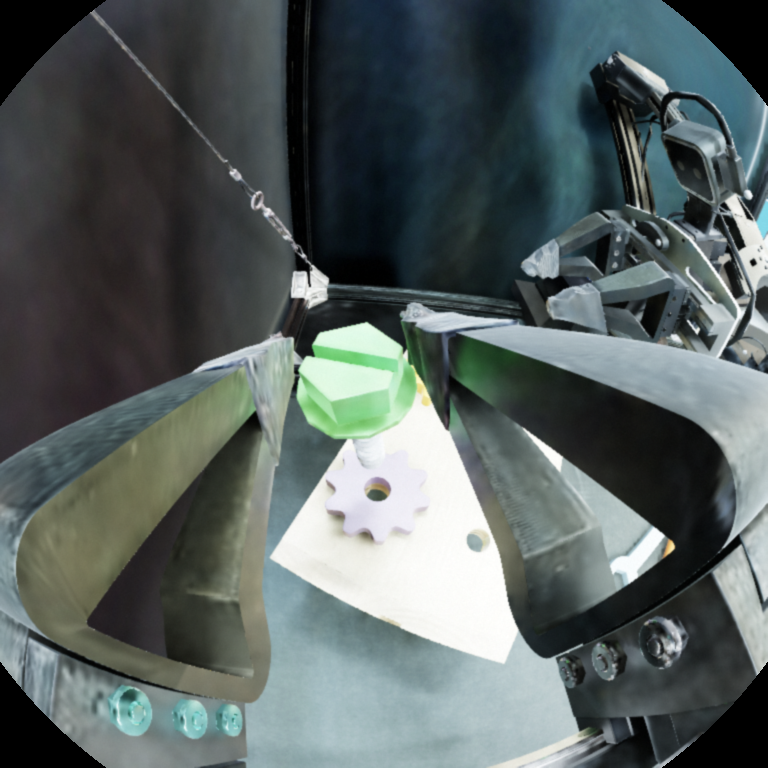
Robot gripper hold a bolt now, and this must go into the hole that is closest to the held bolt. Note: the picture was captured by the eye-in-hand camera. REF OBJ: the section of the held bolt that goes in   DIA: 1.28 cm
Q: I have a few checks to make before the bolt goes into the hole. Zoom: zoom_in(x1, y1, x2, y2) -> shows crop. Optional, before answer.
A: zoom_in(270, 390, 430, 550)
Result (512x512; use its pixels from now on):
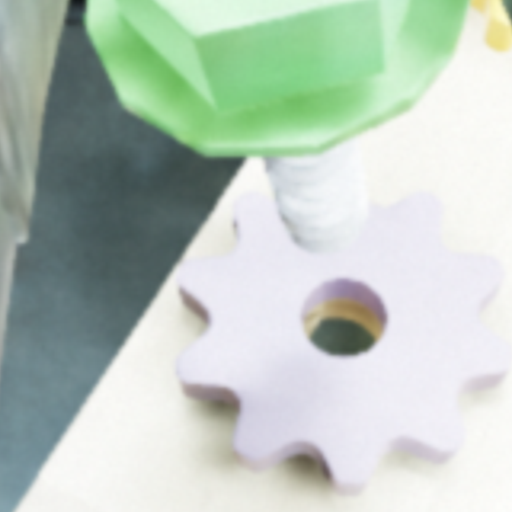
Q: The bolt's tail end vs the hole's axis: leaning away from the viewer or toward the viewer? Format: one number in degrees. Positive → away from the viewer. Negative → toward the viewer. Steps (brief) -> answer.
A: Bottom at (325, 215)
30 mm back along its center line: (298, 95)
If it were straight, that would be at (334, 81)
The difference has a component of 15.3 px toward the viewer
At about 8.15 px/mm, that's 15.3 / 8.15 = 1.9 mm
Its tail end leans asin(1.9 / 30) = 4° that way, so its bottom points away from the viewer
Final answer: -4
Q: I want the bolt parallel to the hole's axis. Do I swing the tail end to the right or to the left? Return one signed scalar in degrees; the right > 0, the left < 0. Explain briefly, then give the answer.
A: Bottom at (325, 215)
30 mm back along its center line: (298, 95)
If it were straight, that would be at (334, 81)
The difference has a component of 34.7 px to the left
At about 9.84 px/mm, that's 34.7 / 9.84 = 3.5 mm
Its tail end leans asin(3.5 / 30) = 7° that way, so its bottom points to the right
Final answer: 7
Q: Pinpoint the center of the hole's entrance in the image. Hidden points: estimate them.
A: (344, 316)
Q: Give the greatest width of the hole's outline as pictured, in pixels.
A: 86 px
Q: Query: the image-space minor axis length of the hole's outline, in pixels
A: 77 px
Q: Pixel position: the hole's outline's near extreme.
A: (340, 356)
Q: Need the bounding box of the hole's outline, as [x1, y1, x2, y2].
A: [301, 277, 386, 356]
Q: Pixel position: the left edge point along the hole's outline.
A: (301, 312)
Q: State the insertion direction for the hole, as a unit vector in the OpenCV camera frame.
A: [-0.06, 0.64, 0.76]
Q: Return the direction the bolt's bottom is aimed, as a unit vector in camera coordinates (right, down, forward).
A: [0.06, 0.60, 0.80]
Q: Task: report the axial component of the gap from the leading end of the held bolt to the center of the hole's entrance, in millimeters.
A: 35.3 mm
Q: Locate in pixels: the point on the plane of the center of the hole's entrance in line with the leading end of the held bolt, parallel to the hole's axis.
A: (317, 317)
